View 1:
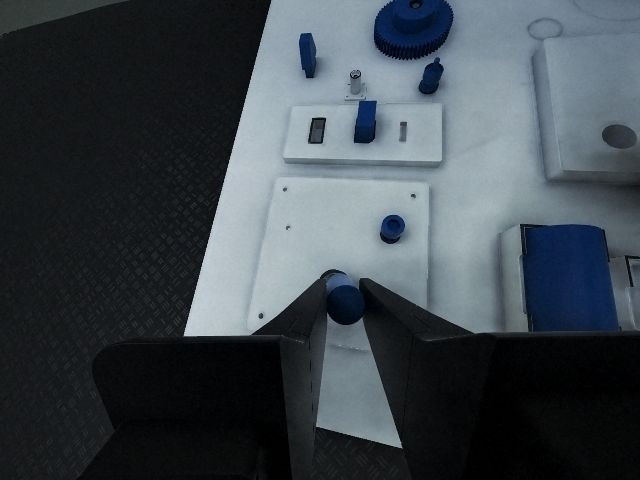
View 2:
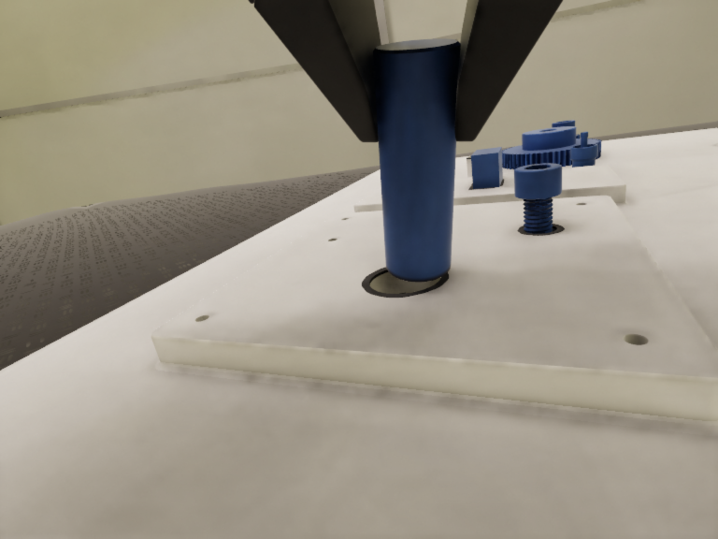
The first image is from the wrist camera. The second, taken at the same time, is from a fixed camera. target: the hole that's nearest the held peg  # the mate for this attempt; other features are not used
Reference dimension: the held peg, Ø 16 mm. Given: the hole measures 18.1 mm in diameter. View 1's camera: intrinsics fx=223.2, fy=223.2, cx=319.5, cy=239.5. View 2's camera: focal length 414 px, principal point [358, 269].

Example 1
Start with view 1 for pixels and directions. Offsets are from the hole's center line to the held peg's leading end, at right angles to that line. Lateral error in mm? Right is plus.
4 mm

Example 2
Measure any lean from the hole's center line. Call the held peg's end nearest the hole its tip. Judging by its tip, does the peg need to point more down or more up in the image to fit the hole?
down

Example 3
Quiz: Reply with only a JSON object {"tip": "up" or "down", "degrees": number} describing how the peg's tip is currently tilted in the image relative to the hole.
{"tip": "up", "degrees": 12}

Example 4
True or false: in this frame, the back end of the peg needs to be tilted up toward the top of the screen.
True

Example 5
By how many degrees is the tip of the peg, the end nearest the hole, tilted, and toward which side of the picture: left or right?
7° to the left

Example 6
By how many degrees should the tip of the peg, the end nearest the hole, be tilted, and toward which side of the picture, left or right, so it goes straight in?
7° to the right

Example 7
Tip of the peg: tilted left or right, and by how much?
Left by 7°
